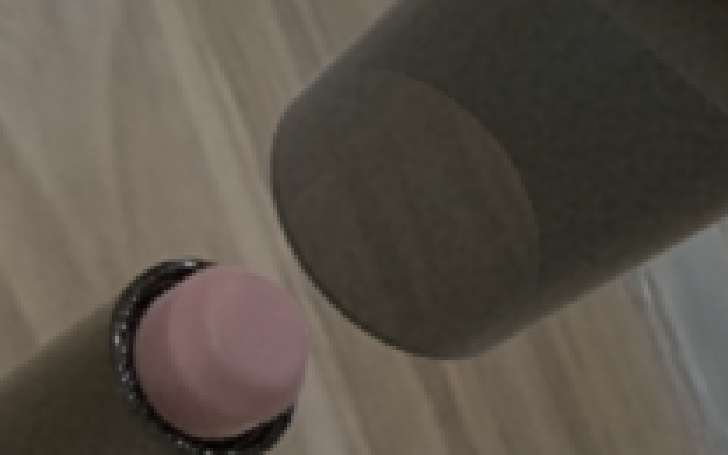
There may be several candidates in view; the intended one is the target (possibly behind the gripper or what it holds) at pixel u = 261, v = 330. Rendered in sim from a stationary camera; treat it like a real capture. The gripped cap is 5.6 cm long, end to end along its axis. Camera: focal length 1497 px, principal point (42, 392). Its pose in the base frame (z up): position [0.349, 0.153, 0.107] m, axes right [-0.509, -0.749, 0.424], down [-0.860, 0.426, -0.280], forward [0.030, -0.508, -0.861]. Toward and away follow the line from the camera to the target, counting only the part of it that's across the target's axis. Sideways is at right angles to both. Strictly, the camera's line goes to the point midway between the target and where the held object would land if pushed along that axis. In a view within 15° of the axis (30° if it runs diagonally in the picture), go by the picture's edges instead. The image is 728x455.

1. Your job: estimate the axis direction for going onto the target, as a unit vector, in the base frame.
[0.00, 0.00, -1.00]
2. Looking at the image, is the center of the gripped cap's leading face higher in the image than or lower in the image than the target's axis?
higher
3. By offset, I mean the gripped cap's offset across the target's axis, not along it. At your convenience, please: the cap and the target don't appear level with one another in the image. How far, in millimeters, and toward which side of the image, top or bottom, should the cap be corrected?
Toward the bottom, 2 mm
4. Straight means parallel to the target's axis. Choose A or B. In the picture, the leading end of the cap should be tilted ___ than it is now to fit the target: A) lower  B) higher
B
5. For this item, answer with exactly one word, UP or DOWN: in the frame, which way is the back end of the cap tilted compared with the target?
UP
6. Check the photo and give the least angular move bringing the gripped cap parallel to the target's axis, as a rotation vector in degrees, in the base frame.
[1, -4, 0]
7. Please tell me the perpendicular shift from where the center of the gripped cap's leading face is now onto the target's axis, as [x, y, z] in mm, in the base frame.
[-1.8, -1.8, 0.0]
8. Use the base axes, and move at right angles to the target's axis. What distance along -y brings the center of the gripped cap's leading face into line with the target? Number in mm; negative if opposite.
2
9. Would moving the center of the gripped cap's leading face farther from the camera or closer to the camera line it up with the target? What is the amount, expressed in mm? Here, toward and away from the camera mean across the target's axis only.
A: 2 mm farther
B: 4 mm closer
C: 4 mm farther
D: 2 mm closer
A
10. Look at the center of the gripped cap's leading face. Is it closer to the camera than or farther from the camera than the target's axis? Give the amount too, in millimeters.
closer, 2 mm
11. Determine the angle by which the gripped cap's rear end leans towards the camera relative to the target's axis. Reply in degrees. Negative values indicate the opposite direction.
1
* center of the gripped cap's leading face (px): (411, 208)
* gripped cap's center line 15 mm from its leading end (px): (594, 71)
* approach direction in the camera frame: [-0.42, 0.28, 0.86]
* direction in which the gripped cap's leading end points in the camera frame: [-0.38, 0.34, 0.86]
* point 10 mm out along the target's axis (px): (348, 279)
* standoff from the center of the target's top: 19 mm
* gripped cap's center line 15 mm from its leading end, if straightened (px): (608, 88)
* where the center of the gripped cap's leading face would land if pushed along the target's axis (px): (230, 318)
